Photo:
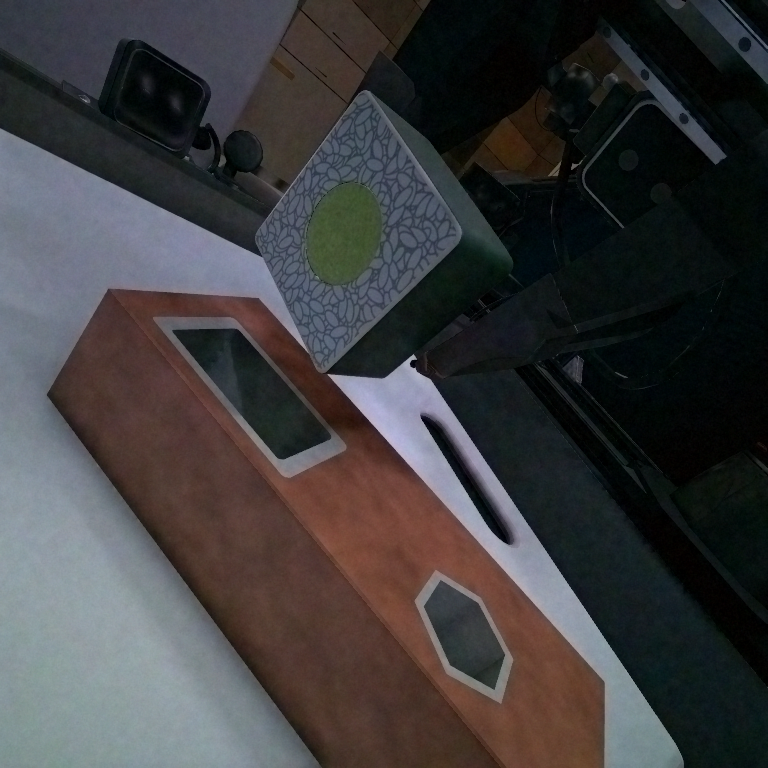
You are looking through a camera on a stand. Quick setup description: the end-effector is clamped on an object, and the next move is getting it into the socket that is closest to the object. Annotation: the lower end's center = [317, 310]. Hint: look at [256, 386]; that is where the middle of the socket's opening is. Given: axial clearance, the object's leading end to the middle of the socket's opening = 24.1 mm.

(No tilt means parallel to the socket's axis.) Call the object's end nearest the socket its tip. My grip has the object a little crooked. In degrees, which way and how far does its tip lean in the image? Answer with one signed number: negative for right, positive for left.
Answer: 5.5°

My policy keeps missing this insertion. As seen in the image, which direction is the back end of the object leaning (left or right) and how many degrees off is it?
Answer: Right, 5.5 degrees

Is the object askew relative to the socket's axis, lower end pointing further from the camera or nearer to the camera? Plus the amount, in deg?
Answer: Further, 7.9°

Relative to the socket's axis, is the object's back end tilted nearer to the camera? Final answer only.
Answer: Yes

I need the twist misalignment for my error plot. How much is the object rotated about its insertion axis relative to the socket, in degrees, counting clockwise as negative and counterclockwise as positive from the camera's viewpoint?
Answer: -14.4°

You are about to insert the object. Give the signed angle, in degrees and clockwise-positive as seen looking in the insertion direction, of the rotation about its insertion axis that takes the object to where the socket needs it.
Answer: -14.4°

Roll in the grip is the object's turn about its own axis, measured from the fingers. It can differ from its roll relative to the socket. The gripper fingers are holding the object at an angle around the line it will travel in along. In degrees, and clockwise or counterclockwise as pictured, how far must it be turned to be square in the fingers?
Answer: 15.9 degrees, counterclockwise

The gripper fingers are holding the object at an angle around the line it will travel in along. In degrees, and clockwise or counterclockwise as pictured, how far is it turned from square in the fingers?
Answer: 15.9 degrees, clockwise
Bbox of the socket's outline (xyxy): [169, 328, 333, 461]
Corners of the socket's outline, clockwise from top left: [169, 329], [238, 328], [333, 437], [279, 461]
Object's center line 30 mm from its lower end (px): [416, 210]
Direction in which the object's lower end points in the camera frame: [-0.68, 0.56, 0.46]
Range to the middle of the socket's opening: 12.3 cm
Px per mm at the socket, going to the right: 4.4
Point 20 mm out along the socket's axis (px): [306, 324]
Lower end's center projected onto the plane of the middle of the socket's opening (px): [256, 387]
